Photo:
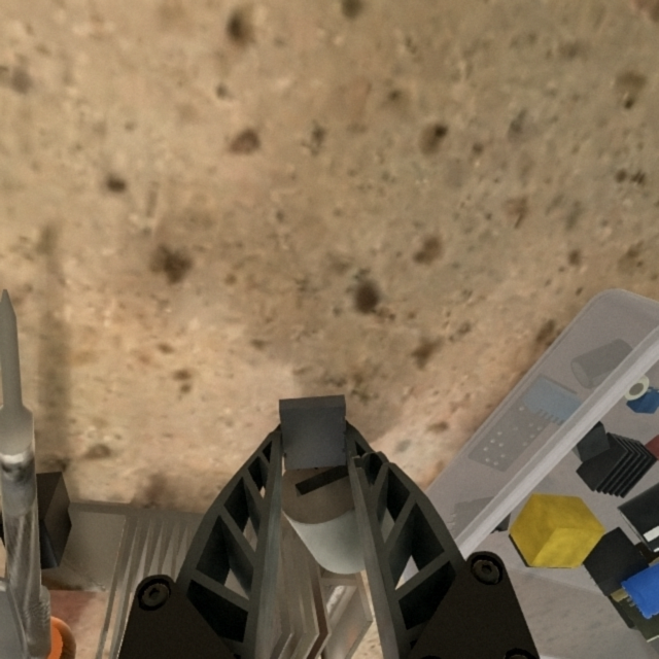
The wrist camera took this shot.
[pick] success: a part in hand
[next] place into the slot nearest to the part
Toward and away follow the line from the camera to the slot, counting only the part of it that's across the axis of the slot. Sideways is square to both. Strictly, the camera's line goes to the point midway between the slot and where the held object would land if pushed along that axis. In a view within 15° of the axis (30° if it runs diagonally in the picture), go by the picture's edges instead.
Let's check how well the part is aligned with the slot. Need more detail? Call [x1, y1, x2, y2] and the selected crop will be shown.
[240, 390, 410, 560]
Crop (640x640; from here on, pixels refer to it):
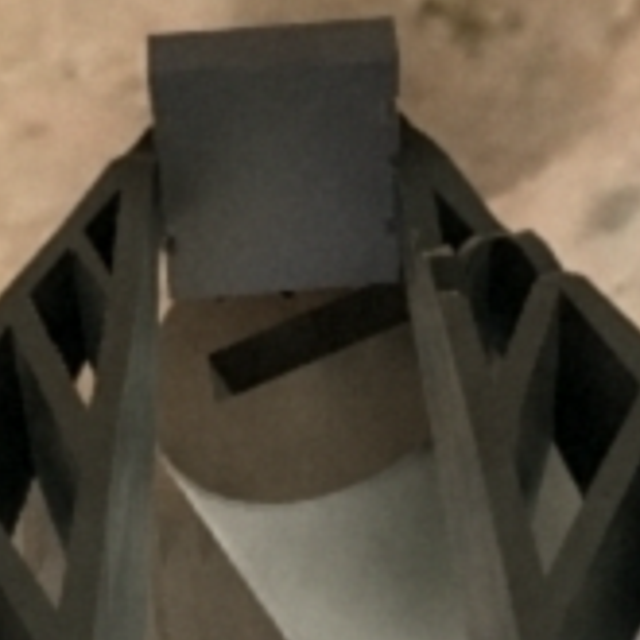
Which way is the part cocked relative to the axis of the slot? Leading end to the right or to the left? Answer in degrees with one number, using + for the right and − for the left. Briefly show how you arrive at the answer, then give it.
Leading end at (283, 294)
20 mm back along its center line: (274, 123)
If it were straight, that would be at (190, 138)
The difference has a component of 79.5 px to the right
At about 12.56 px/mm, that's 79.5 / 12.56 = 6.3 mm
Its tail end leans asin(6.3 / 20) = 18° that way, so its leading end points to the left
Answer: -18
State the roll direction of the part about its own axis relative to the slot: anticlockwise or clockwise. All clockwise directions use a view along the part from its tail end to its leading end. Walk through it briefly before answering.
Across its leading end, its midline runs from (207, 301) to (358, 288)
Matched to the slot, that would run from (208, 307) to (356, 282)
So it's rolled about 6° clockwise
Answer: Clockwise
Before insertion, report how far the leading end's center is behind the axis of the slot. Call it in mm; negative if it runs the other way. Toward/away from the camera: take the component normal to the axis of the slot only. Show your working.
Leading end at (283, 294), slot at (317, 333)
Gap along the axis ≈ 3.2 mm
Pushed straight in, it lands at (296, 317)
Its miss has a component of 24.3 px away from the viewer
Scale that way ≈ 8.48 px/mm
Offset = 24.3 / 8.48 = 2.9 mm
Answer: +2.9
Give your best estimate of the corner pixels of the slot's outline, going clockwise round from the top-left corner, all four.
(206, 355), (417, 263), (432, 310), (215, 404)
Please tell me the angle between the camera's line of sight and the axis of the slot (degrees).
44°
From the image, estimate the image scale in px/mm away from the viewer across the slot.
8.6
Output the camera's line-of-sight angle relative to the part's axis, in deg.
42°
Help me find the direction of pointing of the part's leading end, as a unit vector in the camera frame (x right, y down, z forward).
[0.02, 0.84, 0.54]
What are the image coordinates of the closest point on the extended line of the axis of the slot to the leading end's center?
(304, 310)
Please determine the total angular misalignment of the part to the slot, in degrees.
20°
